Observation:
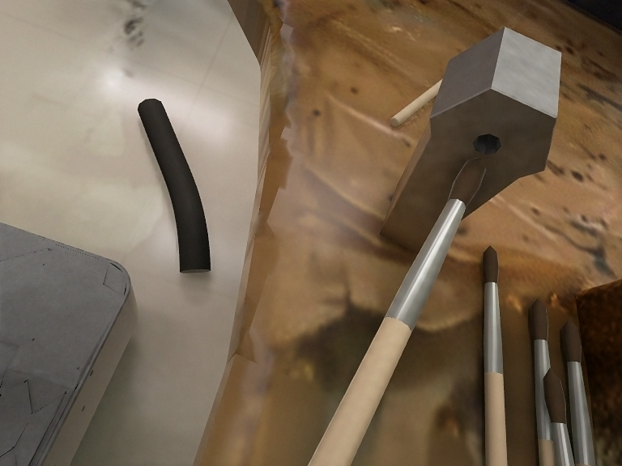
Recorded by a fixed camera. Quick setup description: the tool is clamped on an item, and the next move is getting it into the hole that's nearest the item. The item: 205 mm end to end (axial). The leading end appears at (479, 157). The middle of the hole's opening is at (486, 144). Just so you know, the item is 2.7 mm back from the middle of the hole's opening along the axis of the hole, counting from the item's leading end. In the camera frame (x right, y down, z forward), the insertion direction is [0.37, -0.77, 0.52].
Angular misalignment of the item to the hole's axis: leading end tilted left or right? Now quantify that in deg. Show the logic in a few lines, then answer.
Leading end at (479, 157)
50 mm back along its center line: (403, 313)
If it were straight, that would be at (443, 326)
The difference has a component of 41.5 px left
At about 5.21 px/mm, that's 41.5 / 5.21 = 8.0 mm
Its back end leans asin(8.0 / 50) = 9° that way, so its leading end points right
=> 9° right
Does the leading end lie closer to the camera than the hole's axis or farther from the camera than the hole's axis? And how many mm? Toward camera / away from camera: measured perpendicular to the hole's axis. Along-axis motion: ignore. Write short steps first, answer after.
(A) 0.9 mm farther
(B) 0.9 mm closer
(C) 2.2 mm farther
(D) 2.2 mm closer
Leading end at (479, 157), hole at (486, 144)
Gap along the axis ≈ 2.7 mm
Pushed straight in, it lands at (481, 150)
Its miss has a component of 6.5 px farther from the camera
Scale that way ≈ 3.0 px/mm
Offset = 6.5 / 3.0 = 2.2 mm
=> C
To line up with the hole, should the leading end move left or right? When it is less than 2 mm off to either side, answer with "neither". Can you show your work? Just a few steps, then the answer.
Leading end at (479, 157), hole at (486, 144)
Gap along the axis ≈ 2.7 mm
Pushed straight in, it lands at (481, 150)
Its miss has a component of 4.2 px left
Scale that way ≈ 4.07 px/mm
Offset = 4.2 / 4.07 = 1.0 mm
=> neither
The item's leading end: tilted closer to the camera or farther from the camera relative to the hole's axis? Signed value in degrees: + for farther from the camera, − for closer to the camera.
-1
